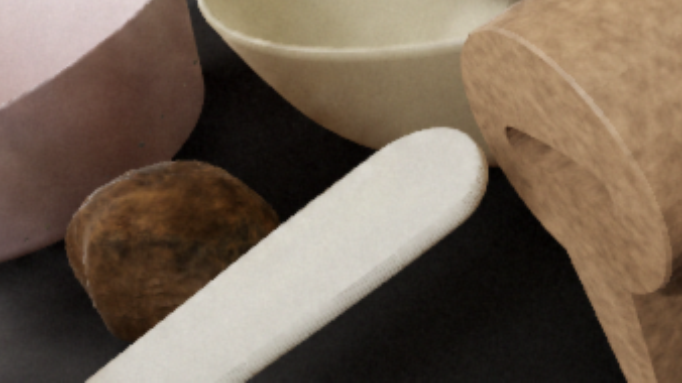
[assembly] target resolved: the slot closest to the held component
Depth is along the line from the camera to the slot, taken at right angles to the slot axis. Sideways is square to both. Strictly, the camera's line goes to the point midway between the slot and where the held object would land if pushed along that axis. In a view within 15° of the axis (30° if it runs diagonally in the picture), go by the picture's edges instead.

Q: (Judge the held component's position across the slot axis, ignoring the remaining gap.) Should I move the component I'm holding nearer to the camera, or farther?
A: I should move it nearer.
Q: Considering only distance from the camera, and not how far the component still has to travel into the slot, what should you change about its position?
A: Move it closer to the camera
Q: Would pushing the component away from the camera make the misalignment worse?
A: Yes
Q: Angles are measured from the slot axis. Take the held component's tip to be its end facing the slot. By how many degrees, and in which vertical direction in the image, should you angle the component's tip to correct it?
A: 5° down
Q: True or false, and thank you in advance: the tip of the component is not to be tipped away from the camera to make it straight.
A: False
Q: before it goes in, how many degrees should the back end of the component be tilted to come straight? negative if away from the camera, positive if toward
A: +3°
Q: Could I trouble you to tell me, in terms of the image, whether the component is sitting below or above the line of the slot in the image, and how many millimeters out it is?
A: Above, 9.0 mm
